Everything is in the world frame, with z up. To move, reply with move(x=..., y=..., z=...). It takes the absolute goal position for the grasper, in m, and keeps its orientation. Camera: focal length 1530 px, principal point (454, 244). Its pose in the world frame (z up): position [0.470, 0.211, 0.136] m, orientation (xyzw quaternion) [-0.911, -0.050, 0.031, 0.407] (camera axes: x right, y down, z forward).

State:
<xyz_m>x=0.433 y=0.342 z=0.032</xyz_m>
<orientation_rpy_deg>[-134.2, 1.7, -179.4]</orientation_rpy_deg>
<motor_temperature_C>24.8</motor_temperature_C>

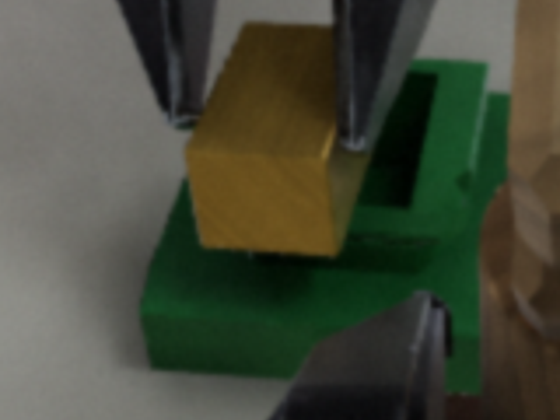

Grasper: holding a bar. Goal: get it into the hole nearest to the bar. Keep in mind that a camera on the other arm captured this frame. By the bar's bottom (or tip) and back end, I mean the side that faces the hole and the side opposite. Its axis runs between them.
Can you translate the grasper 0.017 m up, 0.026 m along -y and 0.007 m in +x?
move(x=0.440, y=0.316, z=0.049)
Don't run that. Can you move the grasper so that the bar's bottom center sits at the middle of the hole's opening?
move(x=0.438, y=0.355, z=0.030)
